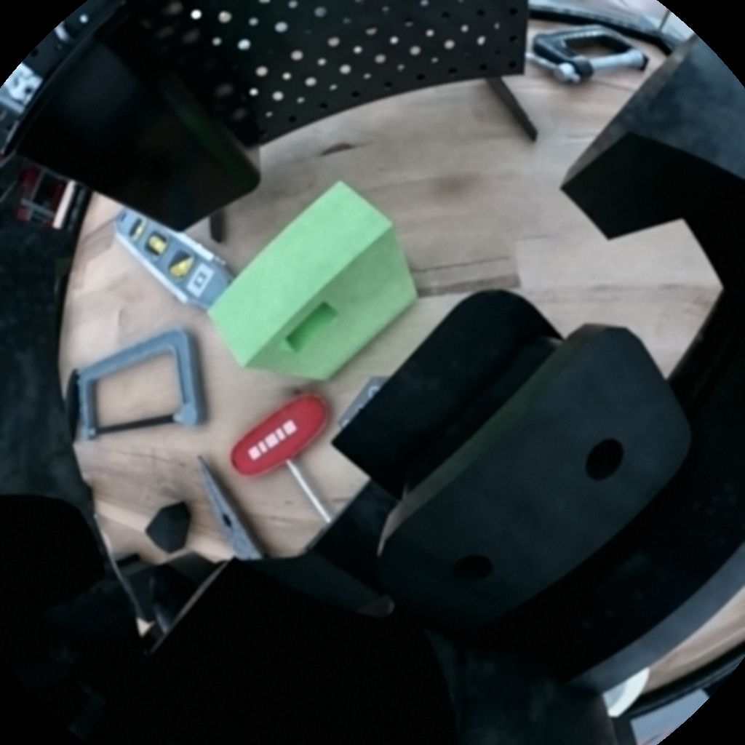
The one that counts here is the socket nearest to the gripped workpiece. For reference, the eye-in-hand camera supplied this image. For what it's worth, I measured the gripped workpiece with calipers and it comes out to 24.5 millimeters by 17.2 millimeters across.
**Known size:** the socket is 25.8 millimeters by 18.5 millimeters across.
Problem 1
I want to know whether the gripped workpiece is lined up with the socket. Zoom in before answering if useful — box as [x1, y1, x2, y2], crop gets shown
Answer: [250, 250, 440, 440]
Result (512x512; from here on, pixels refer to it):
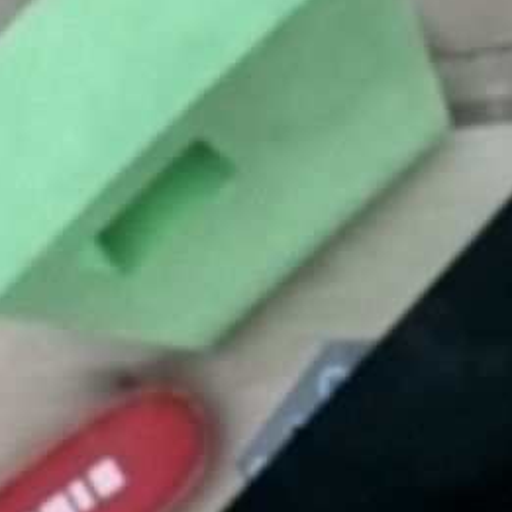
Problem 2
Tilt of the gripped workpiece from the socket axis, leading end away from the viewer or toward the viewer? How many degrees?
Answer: away, 12 degrees
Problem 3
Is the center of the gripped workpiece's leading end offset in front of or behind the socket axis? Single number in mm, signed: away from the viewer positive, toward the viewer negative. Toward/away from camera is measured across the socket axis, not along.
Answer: 0
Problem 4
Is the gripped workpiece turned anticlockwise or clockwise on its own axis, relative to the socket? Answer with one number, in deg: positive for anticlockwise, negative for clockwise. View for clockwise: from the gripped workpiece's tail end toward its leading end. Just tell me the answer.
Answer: 20
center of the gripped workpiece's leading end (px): (314, 398)
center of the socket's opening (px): (158, 212)
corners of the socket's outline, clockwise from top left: (69, 261), (198, 135), (241, 169), (126, 279)
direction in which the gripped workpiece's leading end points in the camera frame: [-0.60, -0.69, 0.41]
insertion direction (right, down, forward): [-0.63, -0.75, 0.22]
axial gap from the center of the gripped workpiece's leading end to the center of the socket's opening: 37 mm
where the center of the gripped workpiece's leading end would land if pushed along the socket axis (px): (160, 210)
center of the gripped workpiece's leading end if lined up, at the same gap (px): (312, 401)
